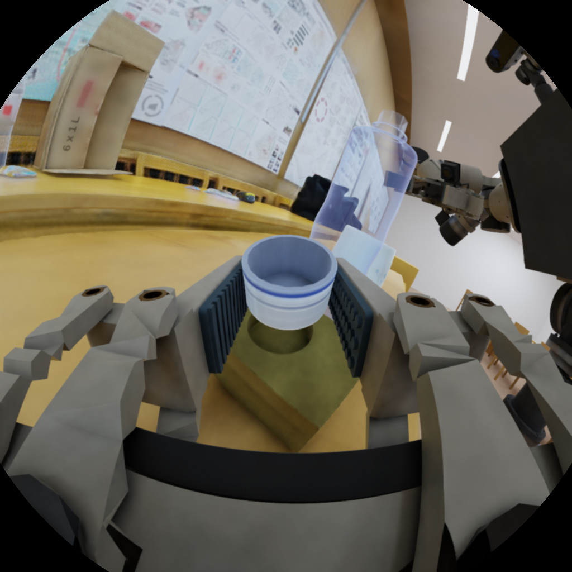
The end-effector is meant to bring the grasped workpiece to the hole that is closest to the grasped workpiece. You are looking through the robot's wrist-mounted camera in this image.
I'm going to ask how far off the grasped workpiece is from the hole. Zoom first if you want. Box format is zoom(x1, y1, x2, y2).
zoom(160, 180, 440, 460)
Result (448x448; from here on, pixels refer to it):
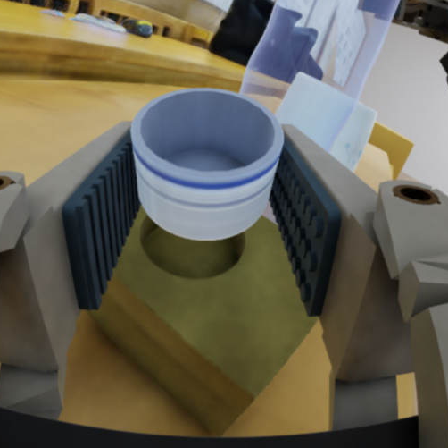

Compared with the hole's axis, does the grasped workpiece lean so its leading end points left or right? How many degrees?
Right, 3.5 degrees

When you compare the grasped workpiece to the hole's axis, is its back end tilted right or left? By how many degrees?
Left, 3.5 degrees

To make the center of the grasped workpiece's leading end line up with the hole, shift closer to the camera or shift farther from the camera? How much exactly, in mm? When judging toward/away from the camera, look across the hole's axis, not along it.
Farther, 14.9 mm

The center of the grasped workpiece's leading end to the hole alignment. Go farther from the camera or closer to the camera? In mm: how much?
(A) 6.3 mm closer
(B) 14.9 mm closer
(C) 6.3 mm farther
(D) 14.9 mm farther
D

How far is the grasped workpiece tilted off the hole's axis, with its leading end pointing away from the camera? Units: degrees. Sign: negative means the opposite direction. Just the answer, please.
4.0

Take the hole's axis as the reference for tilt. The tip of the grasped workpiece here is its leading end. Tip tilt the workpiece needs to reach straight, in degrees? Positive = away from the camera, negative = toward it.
-4.0°
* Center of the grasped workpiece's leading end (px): (203, 191)
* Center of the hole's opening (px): (192, 234)
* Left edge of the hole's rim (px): (140, 226)
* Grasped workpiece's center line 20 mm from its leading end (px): (207, 128)
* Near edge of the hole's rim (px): (186, 278)
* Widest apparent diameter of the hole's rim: 106 px
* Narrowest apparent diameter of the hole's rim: 80 px
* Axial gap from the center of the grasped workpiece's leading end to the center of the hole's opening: 34.2 mm
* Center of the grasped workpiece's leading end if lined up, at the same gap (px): (204, 156)
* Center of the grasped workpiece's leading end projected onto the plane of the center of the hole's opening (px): (191, 269)
